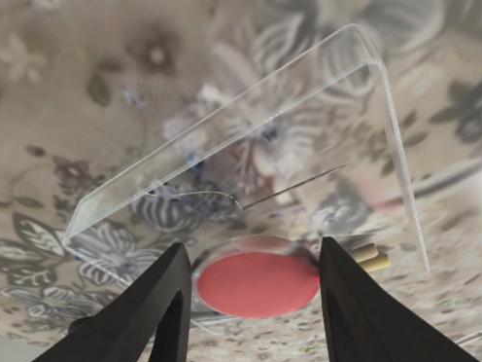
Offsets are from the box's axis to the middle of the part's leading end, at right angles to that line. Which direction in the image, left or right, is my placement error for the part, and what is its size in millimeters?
Left, 1.3 mm
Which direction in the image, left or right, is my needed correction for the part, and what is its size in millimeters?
Right, 1.3 mm
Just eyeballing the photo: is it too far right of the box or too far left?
It's too far left.
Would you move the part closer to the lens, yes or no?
Yes
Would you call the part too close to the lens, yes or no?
No
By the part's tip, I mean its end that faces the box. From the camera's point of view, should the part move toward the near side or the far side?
Toward the near side.
